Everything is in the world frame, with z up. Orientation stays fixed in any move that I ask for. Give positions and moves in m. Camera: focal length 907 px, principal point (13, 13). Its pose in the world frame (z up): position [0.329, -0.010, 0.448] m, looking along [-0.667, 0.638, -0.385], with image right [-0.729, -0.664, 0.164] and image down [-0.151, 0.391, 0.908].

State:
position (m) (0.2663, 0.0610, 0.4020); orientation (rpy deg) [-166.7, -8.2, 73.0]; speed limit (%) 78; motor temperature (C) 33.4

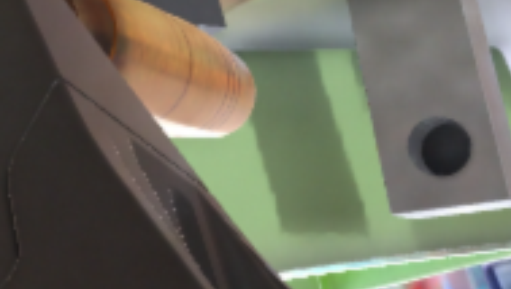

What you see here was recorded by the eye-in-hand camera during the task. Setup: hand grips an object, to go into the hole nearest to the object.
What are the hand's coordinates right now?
(0.2663, 0.0610, 0.4020)
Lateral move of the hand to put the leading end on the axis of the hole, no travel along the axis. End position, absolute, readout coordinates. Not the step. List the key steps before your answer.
Now at (0.2663, 0.0610, 0.4020)
Move by (-0.0007, -0.0041, -0.0064)
x: 0.2663 - 0.0007 = 0.2656
y: 0.0610 - 0.0041 = 0.0569
z: 0.4020 - 0.0064 = 0.3956
Answer: (0.2656, 0.0569, 0.3956)
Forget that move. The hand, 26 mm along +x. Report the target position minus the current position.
(0.0260, 0.0000, 0.0000)
